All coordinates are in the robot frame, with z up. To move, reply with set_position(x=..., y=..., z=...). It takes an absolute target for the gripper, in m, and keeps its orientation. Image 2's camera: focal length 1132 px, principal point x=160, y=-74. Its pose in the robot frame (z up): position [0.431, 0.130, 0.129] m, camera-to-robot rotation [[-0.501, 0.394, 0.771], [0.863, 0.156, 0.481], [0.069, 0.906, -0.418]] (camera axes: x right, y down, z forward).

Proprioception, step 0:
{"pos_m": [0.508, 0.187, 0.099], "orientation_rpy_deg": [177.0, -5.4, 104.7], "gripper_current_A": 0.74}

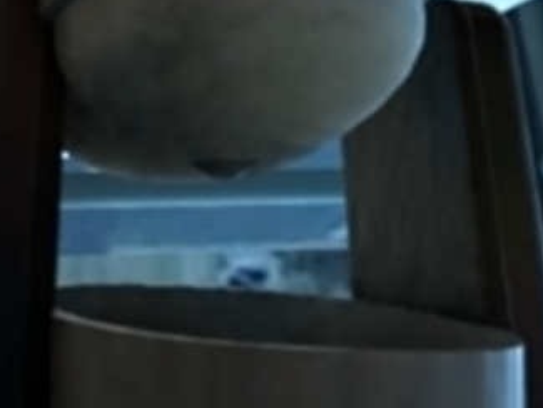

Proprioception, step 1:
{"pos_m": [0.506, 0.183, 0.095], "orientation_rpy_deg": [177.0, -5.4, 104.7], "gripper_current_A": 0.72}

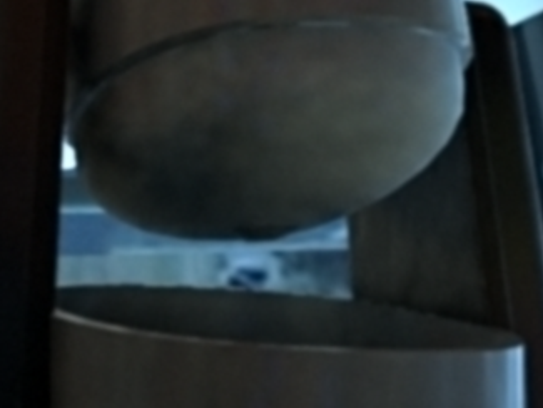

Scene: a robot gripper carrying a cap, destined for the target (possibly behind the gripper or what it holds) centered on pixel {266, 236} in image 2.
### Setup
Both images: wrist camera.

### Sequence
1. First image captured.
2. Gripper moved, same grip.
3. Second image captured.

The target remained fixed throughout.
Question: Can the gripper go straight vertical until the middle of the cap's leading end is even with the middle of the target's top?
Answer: set_position(x=0.506, y=0.183, z=0.090)
